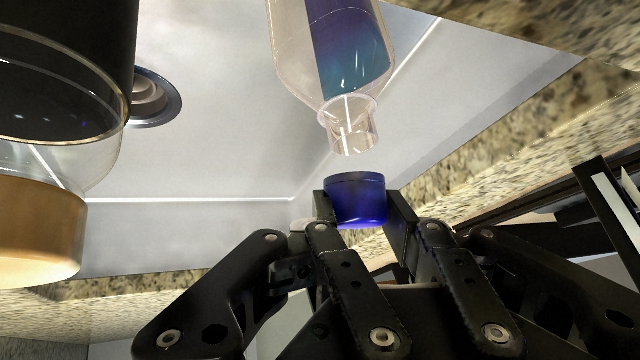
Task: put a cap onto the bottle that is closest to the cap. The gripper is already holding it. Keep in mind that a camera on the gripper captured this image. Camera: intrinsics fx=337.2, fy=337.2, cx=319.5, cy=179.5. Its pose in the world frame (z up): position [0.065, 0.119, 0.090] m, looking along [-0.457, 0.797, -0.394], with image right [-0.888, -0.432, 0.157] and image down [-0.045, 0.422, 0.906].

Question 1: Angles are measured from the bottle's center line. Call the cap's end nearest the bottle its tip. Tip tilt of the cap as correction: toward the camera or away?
As correction, the tip should be tilted 8° away from the camera.
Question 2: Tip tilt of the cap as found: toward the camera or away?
As found, the tip is tilted 8° toward the camera.
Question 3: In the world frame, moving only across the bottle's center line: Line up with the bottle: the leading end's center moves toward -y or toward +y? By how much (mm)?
-y, 4 mm
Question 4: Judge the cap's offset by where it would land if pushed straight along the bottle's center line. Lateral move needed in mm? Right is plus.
4 mm
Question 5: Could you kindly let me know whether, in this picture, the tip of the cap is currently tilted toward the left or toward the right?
The tip is tilted toward the right.
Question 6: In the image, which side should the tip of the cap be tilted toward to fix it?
Left
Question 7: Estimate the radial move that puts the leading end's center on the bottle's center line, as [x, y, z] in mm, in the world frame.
[-2.2, -4.2, 0.0]
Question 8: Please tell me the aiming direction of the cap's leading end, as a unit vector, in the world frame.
[-0.03, -0.20, -0.98]
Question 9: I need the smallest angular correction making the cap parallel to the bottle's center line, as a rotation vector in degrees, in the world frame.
[11, -2, 0]
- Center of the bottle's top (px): [354, 144]
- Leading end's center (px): [353, 179]
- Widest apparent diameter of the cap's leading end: 62 px
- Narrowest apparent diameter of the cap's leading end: 15 px
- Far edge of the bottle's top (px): [356, 154]
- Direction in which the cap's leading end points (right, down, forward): [-0.04, -0.97, 0.24]
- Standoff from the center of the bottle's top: 18 mm
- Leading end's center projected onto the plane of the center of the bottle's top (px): [346, 147]
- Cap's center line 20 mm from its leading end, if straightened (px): [361, 217]
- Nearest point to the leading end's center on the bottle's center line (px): [361, 175]
